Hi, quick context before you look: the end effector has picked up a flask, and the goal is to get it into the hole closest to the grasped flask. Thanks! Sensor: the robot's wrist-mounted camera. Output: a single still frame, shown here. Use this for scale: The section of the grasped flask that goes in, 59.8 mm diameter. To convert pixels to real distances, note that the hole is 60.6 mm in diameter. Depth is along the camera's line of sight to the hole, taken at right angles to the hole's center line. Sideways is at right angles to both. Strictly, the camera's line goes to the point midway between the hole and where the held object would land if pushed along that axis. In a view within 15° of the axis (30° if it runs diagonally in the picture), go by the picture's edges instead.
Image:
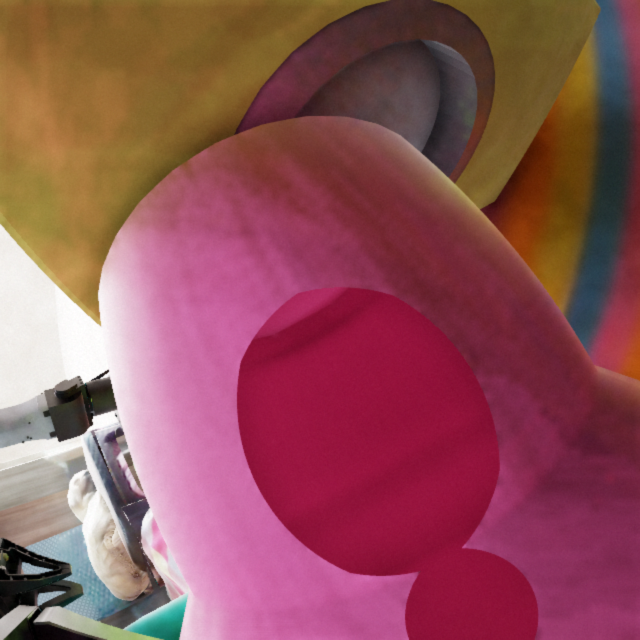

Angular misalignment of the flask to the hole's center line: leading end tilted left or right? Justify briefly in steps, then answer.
Leading end at (276, 268)
50 mm back along its center line: (427, 539)
If it were straight, that would be at (461, 508)
The difference has a component of 34.0 px left
At about 6.42 px/mm, that's 34.0 / 6.42 = 5.3 mm
Its rear end leans asin(5.3 / 50) = 6° that way, so its leading end points right
Answer: right

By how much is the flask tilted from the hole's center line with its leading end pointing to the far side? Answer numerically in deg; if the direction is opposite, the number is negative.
+6
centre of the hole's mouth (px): (387, 175)
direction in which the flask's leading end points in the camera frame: [-0.46, -0.81, 0.37]
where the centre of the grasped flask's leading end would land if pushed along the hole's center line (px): (261, 248)
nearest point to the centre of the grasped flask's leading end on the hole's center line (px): (405, 190)
